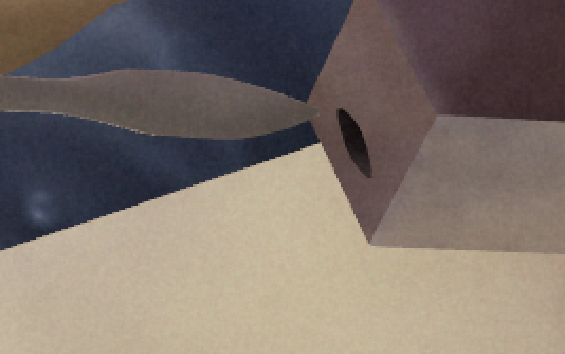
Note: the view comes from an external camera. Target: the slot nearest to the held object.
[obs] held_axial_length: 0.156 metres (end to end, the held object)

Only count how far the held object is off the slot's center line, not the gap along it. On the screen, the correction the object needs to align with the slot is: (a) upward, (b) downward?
(b) downward
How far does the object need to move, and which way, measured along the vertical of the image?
2 mm toward the bottom
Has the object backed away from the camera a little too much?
No
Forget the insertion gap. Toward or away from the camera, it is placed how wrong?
Too much toward the camera
